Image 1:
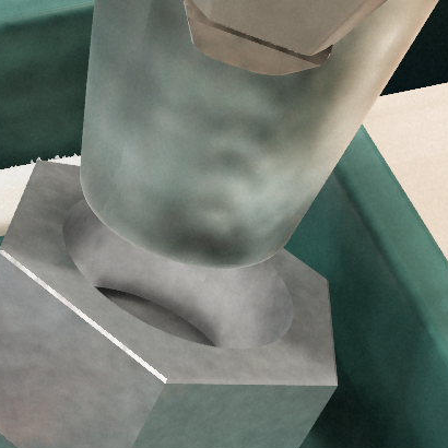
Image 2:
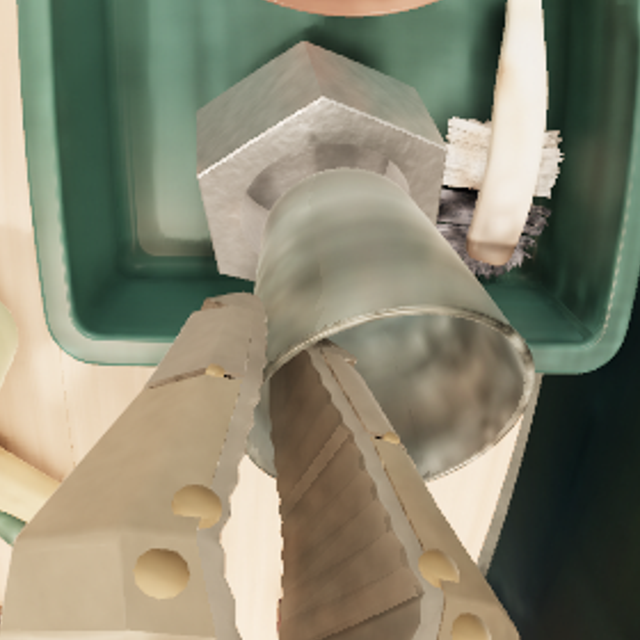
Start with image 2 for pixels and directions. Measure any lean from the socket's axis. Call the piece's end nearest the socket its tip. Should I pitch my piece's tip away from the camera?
No.
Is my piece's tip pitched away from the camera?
Yes.
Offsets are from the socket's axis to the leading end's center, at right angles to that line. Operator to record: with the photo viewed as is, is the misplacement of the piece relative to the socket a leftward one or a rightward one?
Rightward
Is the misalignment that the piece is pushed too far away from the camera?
No
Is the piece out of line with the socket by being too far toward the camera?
Yes
